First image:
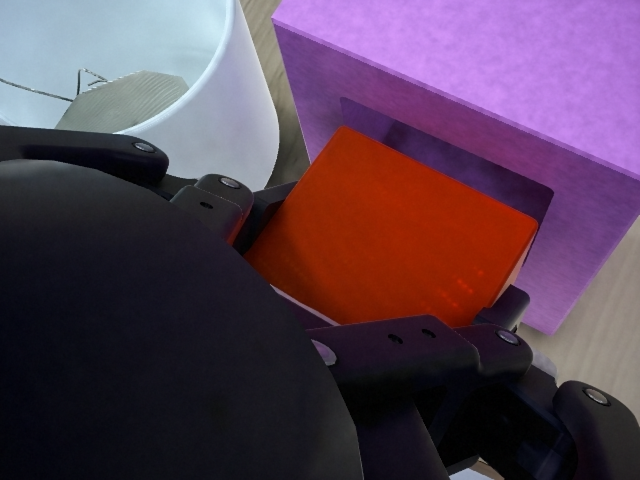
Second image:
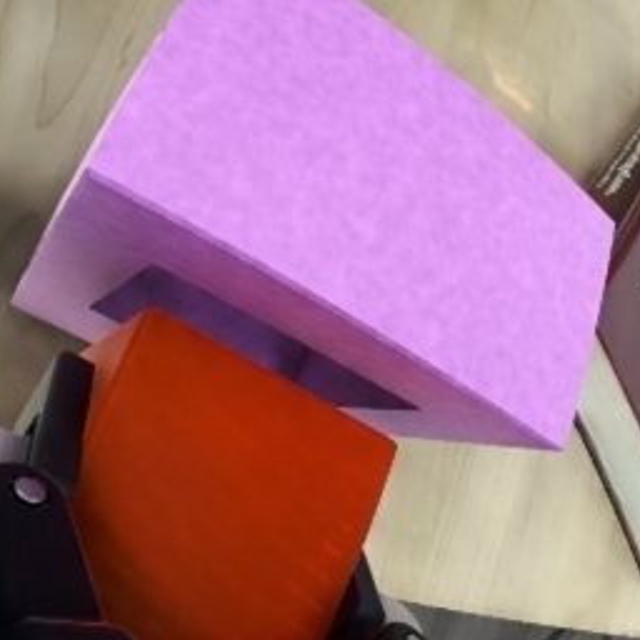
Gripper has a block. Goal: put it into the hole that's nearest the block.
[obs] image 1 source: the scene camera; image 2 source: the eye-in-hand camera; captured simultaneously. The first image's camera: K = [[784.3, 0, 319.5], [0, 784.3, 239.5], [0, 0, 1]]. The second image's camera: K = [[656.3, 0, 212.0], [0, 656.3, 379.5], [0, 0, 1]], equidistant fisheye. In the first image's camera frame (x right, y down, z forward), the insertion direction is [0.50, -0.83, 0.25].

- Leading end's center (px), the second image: (223, 390)
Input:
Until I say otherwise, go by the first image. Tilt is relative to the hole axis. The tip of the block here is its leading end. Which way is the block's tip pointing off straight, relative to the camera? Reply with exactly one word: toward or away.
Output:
away
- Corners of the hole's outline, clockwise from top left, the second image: (85, 306), (154, 262), (424, 411), (283, 404)
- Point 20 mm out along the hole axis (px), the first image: (402, 253)
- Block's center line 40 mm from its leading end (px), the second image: (146, 579)
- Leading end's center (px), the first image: (430, 218)
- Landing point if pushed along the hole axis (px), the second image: (238, 356)
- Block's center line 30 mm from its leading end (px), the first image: (371, 311)
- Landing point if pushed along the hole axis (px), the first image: (444, 195)
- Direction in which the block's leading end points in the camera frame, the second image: [0.37, -0.89, 0.27]
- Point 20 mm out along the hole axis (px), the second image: (196, 446)
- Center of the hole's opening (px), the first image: (438, 189)
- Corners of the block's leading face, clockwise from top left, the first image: (343, 118), (543, 217), (505, 303), (347, 218)
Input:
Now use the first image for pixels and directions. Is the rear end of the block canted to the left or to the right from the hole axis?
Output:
Left
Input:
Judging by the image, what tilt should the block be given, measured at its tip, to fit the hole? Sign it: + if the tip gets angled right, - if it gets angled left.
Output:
-3°
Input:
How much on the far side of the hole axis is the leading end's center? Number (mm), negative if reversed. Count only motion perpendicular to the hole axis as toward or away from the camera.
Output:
1.9
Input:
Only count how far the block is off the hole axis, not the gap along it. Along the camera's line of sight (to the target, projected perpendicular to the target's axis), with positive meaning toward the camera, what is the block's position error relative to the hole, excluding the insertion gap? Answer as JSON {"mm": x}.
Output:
{"mm": -1.9}
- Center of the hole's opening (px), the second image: (235, 352)
